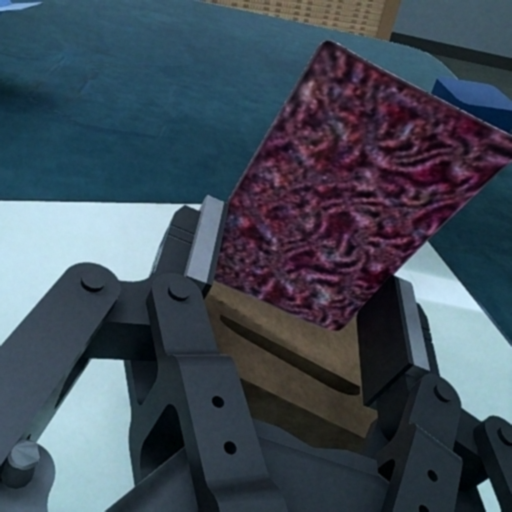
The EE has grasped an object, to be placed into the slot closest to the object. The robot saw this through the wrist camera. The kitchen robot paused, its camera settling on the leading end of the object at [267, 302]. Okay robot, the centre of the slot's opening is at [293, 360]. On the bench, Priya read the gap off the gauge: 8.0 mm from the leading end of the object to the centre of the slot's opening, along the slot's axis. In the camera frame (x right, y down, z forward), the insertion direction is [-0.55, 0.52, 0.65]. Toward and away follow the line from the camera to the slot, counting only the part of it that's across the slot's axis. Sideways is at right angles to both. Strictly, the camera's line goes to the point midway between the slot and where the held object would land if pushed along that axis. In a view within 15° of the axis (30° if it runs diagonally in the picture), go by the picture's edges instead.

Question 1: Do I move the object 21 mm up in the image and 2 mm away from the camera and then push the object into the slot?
No. That move goes the wrong way. Swing the object's rear end 8.0° down in the image and 4.4° away from the camera, pivoting on its leading end. Shift the object 21 mm down in the image and 2 mm away from the camera. Then push it straight in.
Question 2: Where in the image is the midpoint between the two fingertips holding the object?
[297, 265]
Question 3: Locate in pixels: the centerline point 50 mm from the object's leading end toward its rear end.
[345, 204]
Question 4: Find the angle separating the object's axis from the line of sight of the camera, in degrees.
43.6°
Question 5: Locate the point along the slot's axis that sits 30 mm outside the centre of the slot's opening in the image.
[351, 321]
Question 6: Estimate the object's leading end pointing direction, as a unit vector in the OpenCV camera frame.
[-0.42, 0.60, 0.68]
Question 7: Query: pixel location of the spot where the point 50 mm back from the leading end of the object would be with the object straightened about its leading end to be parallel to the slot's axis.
[369, 219]
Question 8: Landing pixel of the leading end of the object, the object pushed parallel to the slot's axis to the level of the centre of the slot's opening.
[253, 313]
